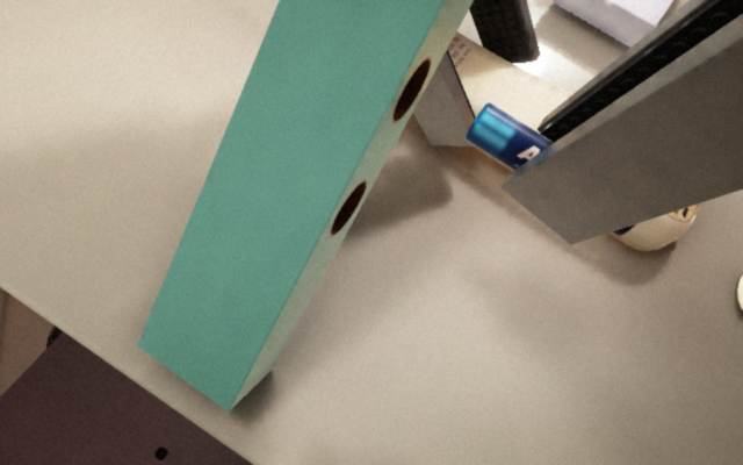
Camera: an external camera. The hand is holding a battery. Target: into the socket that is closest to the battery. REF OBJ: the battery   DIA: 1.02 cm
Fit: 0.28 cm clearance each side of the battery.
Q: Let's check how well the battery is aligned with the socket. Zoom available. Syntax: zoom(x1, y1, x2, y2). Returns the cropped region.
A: zoom(360, 0, 590, 230)
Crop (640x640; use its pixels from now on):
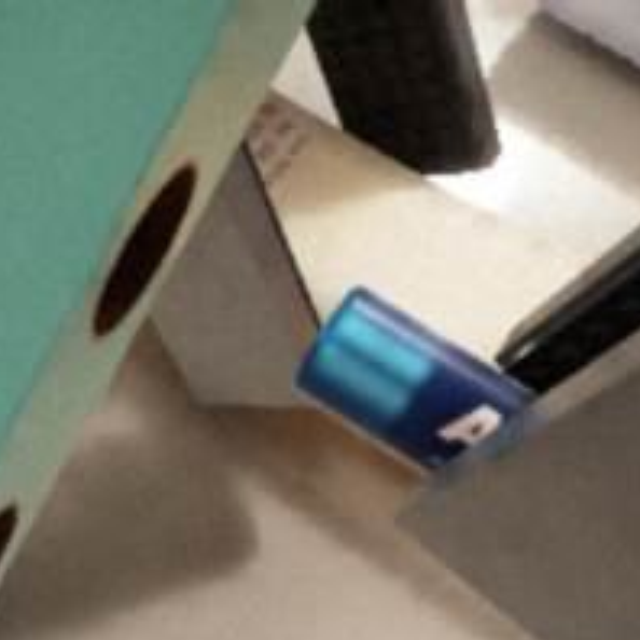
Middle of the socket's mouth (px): [145, 252]
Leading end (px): [321, 333]
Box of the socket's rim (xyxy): [94, 164, 196, 336]
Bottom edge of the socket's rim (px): [98, 336]
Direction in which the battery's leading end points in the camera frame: [-0.83, -0.55, 0.10]
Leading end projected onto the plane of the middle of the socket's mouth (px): [166, 243]
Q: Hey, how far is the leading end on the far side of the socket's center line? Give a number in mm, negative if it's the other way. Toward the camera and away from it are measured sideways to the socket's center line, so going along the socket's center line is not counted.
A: 6
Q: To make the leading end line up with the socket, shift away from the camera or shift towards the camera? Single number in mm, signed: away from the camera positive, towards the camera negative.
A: -6
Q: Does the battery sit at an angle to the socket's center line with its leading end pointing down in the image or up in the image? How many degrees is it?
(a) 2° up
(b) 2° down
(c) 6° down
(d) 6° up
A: a
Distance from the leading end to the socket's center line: 6 mm
